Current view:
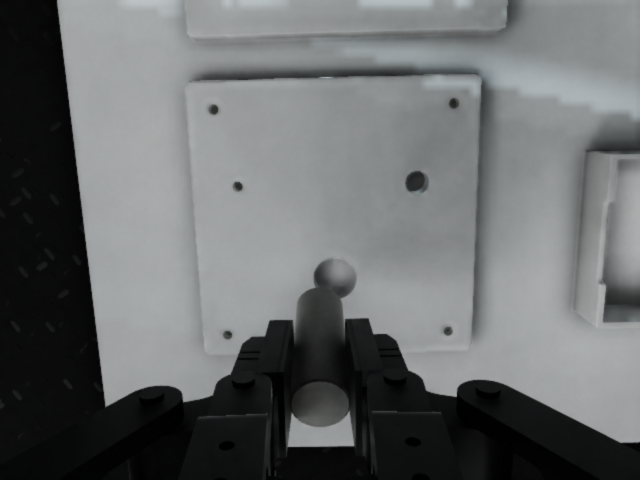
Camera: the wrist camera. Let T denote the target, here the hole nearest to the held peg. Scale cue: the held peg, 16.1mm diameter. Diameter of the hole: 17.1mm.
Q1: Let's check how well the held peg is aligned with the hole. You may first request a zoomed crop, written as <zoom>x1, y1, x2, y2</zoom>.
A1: <zoom>210, 190, 450, 430</zoom>
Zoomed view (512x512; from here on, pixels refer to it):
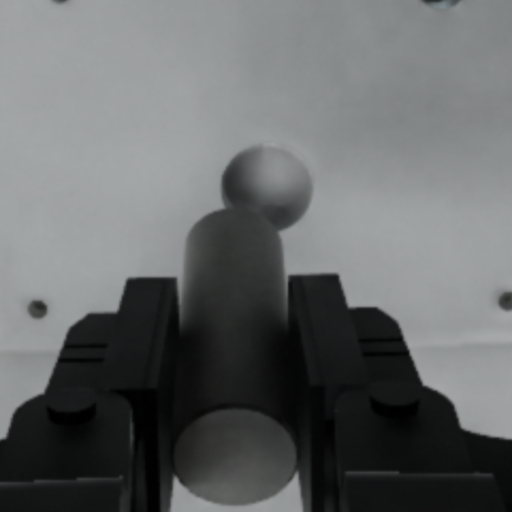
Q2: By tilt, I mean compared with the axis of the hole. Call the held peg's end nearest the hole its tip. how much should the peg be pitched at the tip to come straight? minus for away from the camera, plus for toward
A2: -12°
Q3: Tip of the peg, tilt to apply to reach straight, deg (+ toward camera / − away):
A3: -12°
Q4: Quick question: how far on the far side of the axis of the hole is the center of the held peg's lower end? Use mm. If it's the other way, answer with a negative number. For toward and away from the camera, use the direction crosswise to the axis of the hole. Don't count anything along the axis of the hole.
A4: 2
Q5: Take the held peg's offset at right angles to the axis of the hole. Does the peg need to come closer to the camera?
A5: Yes.
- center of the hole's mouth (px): [267, 188]
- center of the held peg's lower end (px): [233, 249]
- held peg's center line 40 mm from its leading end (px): [234, 408]
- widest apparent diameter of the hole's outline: 92 px
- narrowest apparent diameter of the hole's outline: 87 px
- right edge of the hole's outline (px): [313, 188]
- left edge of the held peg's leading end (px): [184, 250]
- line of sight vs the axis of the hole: 16°
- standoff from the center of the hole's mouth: 29 mm
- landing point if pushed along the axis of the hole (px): [236, 198]
